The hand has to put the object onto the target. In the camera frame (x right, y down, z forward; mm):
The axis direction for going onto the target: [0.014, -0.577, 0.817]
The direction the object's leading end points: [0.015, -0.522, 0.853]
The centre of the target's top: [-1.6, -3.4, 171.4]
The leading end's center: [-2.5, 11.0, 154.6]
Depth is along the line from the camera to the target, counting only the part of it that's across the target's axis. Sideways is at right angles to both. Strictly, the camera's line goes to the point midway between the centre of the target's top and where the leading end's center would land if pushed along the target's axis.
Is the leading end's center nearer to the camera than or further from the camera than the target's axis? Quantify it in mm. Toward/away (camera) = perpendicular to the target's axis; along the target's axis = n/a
2.1 mm further
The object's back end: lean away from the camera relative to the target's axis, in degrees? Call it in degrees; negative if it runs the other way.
-3.7
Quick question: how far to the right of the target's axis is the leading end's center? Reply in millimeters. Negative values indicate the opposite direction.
-0.5
